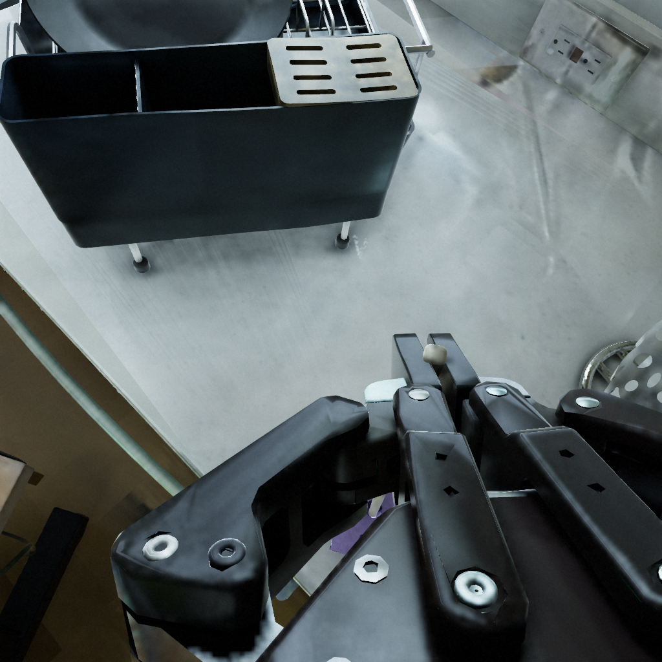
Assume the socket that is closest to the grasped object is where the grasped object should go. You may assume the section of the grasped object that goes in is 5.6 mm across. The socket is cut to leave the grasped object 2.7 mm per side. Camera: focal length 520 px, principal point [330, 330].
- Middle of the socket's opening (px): [373, 508]
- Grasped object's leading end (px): [372, 513]
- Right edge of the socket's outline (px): [382, 509]
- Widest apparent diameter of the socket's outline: 18 px
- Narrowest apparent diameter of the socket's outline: 17 px
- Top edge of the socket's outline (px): [373, 500]
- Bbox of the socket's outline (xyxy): [365, 500, 382, 517]
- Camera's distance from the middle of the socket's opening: 35.7 cm
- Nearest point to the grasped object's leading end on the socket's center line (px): [373, 510]
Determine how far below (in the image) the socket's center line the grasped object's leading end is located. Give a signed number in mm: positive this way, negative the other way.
2
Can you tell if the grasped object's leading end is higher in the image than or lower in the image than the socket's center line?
Lower
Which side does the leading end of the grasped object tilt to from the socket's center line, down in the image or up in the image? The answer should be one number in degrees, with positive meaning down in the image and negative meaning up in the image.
19
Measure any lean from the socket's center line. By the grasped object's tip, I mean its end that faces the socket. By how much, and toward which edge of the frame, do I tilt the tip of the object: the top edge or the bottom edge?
19° toward the top edge
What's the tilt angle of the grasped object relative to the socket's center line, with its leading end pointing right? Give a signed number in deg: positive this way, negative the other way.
-7
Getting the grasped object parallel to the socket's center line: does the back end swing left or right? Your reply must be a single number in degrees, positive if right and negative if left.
-7
